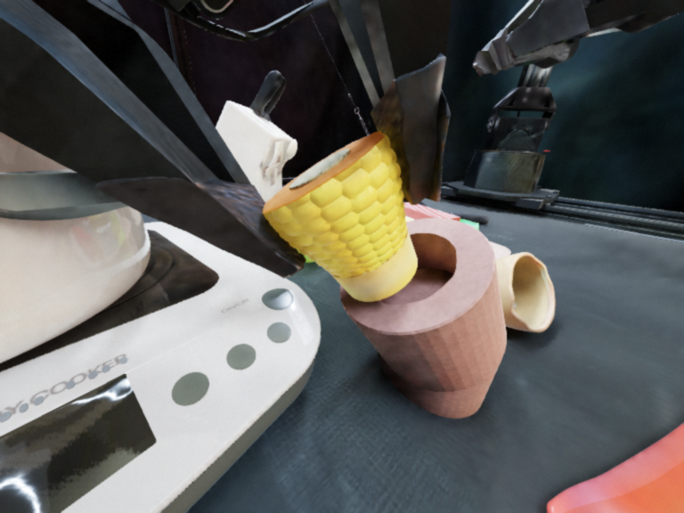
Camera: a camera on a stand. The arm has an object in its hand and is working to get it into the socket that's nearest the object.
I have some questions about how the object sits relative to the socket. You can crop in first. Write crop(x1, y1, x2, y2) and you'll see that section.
crop(200, 70, 490, 360)
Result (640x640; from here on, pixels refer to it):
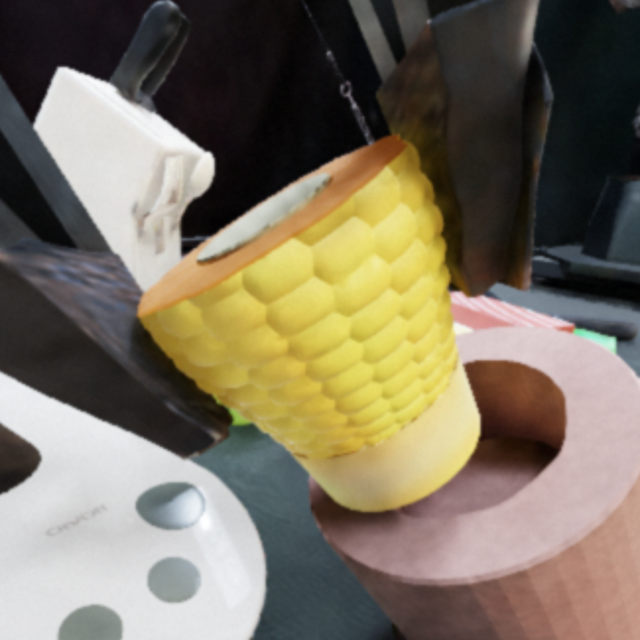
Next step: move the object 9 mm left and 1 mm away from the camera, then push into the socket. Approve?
Not yet. That move goes the wrong way. Tilt the object's back end 5 degrees towards the camera, pivoting on its leading end. Move the object 9 mm right and 1 mm away from the camera. Then push it straight in.
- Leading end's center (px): [399, 448]
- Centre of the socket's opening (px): [453, 430]
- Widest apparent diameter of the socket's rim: 220 px
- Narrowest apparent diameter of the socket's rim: 145 px
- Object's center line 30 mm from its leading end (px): [301, 284]
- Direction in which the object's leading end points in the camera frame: [0.50, 0.74, 0.46]
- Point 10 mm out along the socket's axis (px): [431, 383]
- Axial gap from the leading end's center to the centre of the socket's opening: 2 mm
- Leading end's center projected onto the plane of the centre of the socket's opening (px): [404, 457]
